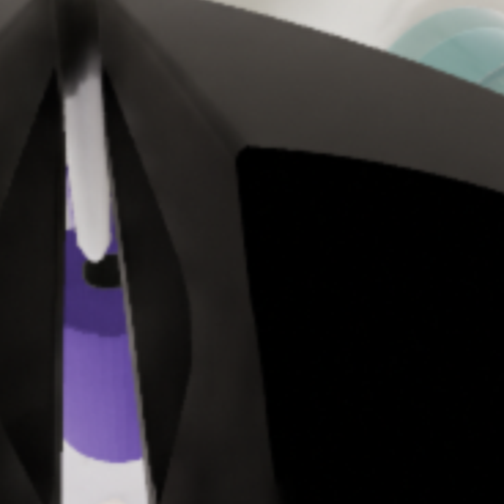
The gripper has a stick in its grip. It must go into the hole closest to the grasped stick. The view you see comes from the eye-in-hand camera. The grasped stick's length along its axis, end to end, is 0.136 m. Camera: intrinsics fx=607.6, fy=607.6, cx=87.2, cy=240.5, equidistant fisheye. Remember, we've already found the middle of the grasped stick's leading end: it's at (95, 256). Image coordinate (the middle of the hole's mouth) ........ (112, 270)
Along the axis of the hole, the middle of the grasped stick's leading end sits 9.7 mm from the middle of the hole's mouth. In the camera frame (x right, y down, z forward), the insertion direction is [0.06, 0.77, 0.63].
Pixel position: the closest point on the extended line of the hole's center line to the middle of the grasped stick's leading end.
(110, 231)

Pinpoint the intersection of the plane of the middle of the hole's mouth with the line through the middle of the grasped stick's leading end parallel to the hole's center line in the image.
(98, 295)

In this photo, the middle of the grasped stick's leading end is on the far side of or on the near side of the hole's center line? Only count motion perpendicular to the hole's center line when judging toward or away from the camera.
Near side

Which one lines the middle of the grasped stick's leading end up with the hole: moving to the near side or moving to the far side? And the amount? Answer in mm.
Far side, 6.7 mm

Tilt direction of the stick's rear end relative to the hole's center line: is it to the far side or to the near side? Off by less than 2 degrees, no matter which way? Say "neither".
Near side

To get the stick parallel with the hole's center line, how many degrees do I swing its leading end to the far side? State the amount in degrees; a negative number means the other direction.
-4.5
